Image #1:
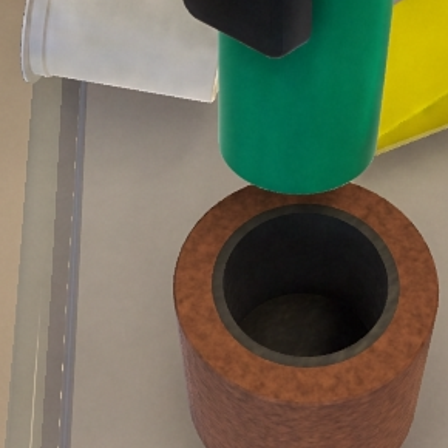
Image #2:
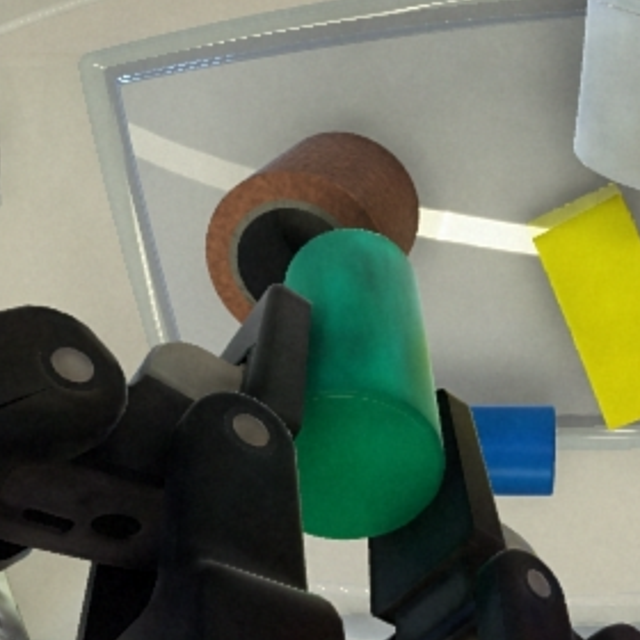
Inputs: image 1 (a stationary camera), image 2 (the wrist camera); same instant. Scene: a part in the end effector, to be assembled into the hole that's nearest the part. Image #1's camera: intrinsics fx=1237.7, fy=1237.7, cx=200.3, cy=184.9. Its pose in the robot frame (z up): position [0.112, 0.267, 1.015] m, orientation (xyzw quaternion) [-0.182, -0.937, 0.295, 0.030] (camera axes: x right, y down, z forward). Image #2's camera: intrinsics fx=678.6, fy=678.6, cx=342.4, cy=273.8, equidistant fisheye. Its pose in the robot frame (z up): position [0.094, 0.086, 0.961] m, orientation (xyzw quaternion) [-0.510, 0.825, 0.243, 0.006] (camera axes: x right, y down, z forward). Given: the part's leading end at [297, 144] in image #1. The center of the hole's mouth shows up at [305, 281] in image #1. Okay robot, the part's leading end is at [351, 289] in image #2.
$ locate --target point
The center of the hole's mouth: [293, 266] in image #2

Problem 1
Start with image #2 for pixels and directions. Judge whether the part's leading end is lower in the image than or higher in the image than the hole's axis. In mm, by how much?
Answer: higher, 3.7 mm
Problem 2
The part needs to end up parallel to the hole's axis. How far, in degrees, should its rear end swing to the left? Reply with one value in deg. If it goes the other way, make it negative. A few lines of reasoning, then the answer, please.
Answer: Leading end at [351, 289]
50 mm back along its center line: [350, 429]
If it were straight, that would be at [271, 423]
The difference has a component of 77.1 px to the right
At about 6.35 px/mm, that's 77.1 / 6.35 = 12.1 mm
Its rear end leans asin(12.1 / 50) = 14° that way, so its leading end points to the left
Answer: 14
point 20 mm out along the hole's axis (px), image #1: [307, 223]
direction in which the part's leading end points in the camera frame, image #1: [0.02, 0.75, 0.66]
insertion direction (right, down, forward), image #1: [0.05, 0.56, 0.82]
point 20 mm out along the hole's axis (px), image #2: [264, 301]
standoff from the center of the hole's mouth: 16.6 mm
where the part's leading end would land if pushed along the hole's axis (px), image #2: [368, 260]
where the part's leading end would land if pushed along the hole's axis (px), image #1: [296, 195]
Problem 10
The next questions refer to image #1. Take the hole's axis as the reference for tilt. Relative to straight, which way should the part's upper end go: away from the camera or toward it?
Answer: Its upper end should go toward the camera.
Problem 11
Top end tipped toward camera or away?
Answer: away
